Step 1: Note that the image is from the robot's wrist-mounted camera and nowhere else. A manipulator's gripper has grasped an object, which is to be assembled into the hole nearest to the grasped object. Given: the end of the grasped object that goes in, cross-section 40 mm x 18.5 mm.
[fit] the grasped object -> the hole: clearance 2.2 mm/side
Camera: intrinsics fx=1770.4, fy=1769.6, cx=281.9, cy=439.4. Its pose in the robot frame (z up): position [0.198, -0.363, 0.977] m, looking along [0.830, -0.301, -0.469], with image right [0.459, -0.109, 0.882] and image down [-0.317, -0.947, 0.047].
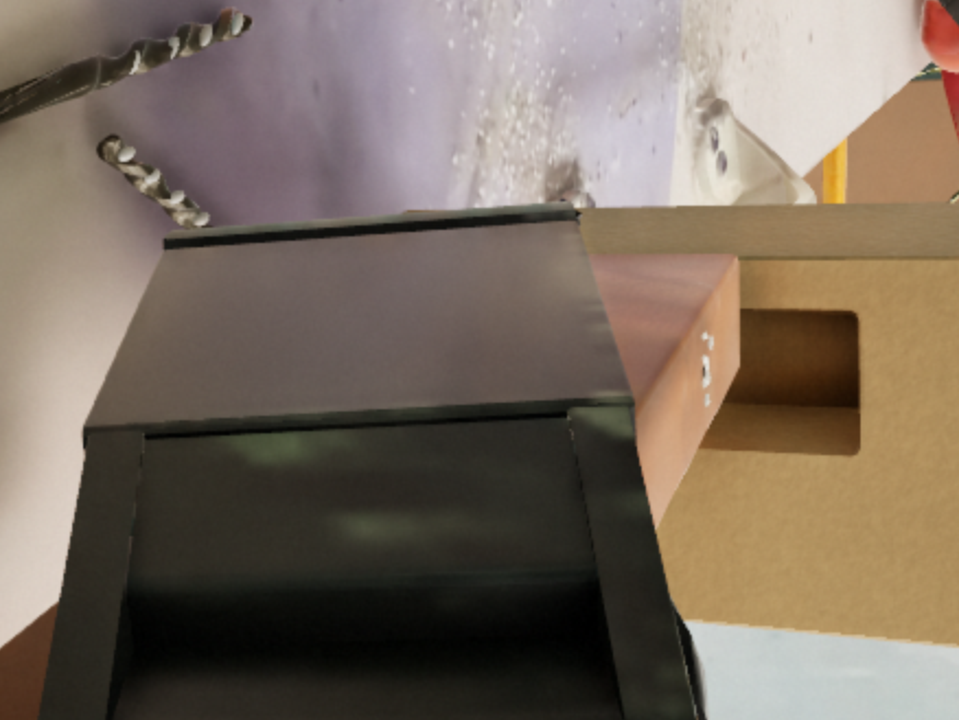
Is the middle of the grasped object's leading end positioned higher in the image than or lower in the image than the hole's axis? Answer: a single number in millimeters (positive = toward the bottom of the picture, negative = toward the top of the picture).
-10.0
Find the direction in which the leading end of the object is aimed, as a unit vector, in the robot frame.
[0.99, -0.01, -0.10]
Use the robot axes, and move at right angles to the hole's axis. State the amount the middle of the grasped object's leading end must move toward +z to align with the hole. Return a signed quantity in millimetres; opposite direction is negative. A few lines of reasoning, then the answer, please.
Move to the right ≈ 15.8 mm, along [0.00, -0.12, 0.99]
Move toward the bottom of the picture ≈ 10.0 mm, along [0.00, -0.99, -0.12]
z: 15.8 × 0.99 + 10.0 × -0.12 = 14.4 mm
Answer: 14.4
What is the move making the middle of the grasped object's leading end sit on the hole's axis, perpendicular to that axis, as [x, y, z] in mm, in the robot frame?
[0.0, -11.8, 14.5]
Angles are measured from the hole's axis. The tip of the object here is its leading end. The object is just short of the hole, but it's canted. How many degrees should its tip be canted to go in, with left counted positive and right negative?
-6°
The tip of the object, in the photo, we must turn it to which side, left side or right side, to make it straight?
right
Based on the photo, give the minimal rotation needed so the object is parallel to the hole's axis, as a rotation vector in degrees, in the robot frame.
[0, -6, 1]
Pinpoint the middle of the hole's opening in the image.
[711, 379]
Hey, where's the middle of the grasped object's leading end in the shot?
[607, 313]
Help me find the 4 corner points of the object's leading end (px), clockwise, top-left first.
[478, 255], [738, 253], [739, 373], [484, 368]
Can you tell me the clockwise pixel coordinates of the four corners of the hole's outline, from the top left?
[570, 306], [858, 310], [860, 456], [578, 442]
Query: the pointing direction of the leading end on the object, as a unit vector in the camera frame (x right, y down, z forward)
[0.37, -0.31, 0.88]
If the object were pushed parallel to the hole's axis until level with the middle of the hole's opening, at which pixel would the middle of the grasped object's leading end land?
[617, 304]
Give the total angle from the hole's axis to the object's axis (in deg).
6°
